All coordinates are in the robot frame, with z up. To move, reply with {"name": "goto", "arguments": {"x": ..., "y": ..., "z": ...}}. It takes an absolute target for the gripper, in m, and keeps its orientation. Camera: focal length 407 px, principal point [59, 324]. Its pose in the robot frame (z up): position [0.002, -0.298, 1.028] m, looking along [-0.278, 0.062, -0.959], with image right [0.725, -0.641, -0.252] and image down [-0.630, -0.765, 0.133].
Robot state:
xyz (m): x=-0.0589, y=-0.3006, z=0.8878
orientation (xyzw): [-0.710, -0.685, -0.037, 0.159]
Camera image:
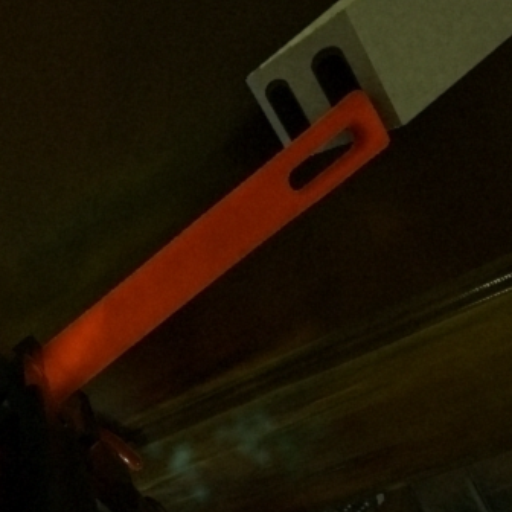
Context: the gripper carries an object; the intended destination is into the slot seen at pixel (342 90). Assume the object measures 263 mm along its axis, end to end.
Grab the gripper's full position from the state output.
x=-0.0589, y=-0.3006, z=0.8878
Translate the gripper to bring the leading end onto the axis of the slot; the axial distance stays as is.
{"name": "goto", "arguments": {"x": -0.0607, "y": -0.2876, "z": 0.8820}}
